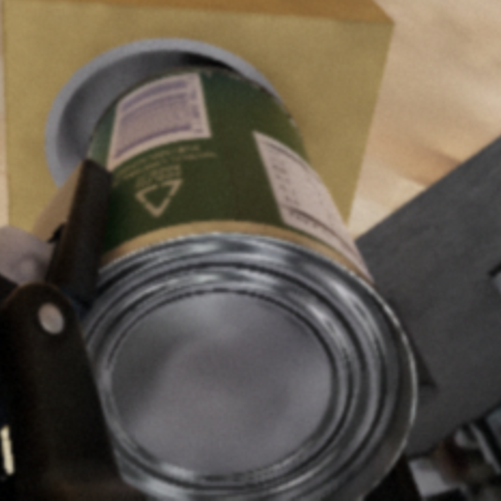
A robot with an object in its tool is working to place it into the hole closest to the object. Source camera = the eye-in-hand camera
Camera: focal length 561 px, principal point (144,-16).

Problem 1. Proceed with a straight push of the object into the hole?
Not yet. Swing the object's rear end 8° to the far side, pivoting on its leading end. Move the object 8.2 mm left and 3.4 mm to the near side. Then guide it straight in.
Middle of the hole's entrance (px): (167,149)
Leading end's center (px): (195,167)
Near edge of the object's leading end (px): (190,65)
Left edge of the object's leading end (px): (86,172)
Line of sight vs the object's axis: 31°
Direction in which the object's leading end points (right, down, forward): [0.03, -0.22, 0.98]
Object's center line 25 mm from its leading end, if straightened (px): (200,229)
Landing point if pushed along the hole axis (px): (194,158)
